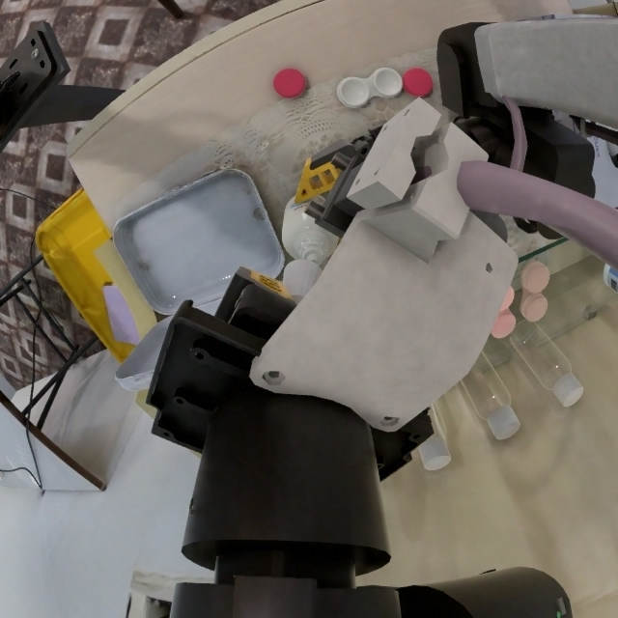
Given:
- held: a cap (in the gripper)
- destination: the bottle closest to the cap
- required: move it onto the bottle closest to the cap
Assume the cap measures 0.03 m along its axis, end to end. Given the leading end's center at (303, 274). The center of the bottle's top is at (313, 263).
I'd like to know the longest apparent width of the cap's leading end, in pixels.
40 px
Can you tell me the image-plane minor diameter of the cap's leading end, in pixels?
31 px
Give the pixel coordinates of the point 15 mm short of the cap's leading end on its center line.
(300, 290)
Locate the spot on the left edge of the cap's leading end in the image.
(283, 274)
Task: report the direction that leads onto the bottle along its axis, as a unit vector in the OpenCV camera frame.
[-0.03, -0.53, 0.85]
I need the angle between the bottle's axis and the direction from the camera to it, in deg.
23.8°
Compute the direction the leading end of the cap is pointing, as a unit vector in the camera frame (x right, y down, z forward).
[0.11, -0.69, 0.72]
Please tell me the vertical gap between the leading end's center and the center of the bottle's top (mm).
5.3 mm
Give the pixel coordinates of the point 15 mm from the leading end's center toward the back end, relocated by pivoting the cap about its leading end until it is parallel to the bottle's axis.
(303, 286)
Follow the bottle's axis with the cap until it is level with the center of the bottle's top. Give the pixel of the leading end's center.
(303, 271)
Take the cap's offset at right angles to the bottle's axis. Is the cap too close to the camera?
No.
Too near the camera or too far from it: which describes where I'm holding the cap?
Too far from it.
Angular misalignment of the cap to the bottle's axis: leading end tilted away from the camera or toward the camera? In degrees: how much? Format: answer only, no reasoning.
Toward, 11.5°
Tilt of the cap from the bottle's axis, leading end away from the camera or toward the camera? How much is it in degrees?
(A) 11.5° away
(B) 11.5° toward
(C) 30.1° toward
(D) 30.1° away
B
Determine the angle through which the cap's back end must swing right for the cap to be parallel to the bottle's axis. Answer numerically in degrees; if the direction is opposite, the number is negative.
8.6
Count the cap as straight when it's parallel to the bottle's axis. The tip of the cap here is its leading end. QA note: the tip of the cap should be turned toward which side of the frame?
Left
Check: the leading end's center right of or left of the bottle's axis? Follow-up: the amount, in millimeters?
Left, 6.8 mm
